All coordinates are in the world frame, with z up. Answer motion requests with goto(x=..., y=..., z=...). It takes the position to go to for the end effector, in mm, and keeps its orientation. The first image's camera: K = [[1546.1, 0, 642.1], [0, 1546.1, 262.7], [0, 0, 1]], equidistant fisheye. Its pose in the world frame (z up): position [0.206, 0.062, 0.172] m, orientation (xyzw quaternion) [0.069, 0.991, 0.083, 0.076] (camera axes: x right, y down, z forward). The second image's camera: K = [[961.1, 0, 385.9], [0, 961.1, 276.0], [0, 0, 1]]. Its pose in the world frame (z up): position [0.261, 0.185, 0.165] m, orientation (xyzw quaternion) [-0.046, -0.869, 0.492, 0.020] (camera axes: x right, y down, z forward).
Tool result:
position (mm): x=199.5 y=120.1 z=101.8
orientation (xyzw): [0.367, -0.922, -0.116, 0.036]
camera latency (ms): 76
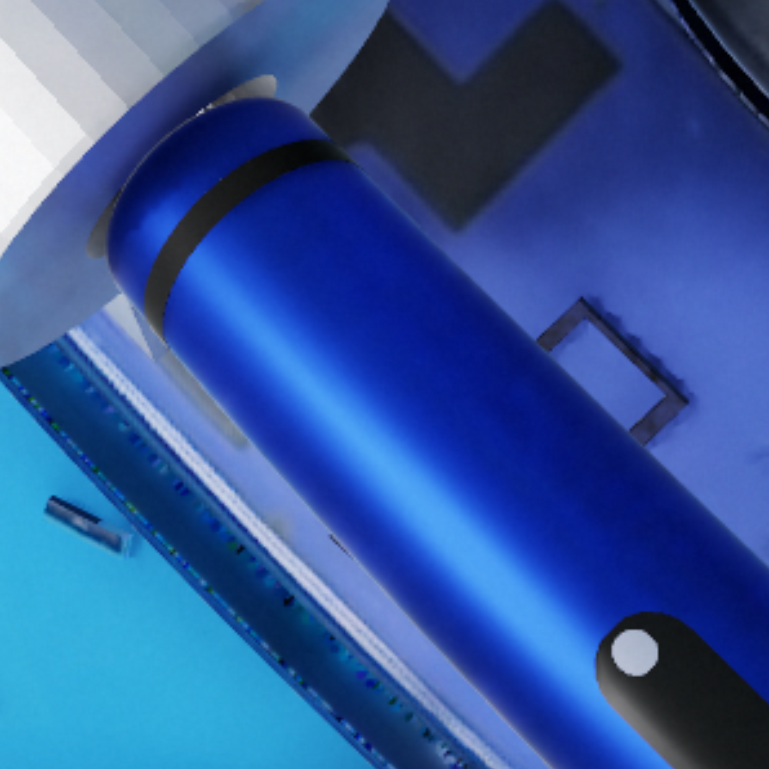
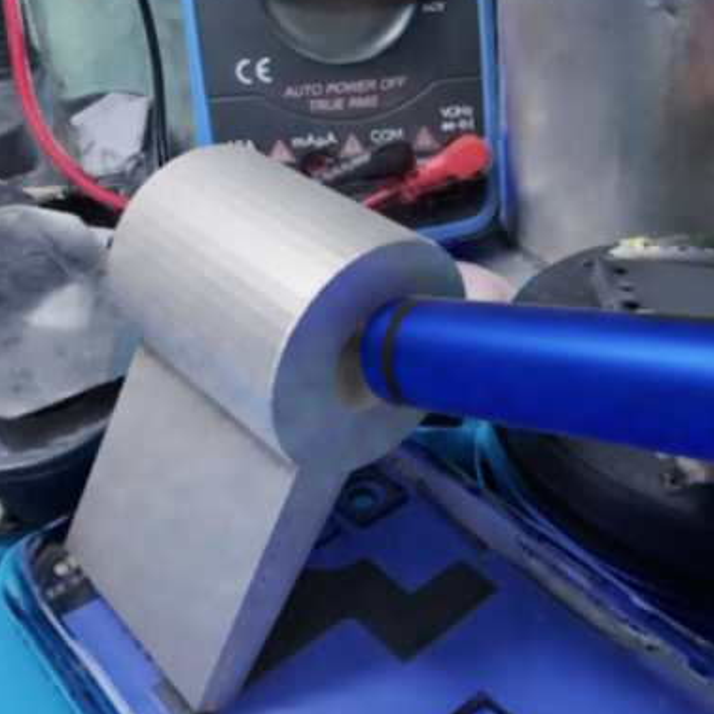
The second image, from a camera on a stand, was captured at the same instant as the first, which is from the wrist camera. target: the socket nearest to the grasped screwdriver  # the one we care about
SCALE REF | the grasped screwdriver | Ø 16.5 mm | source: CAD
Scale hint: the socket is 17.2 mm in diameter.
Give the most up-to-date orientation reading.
[0.367, -0.922, -0.116, 0.036]
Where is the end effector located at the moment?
x=199.5 y=120.1 z=101.8
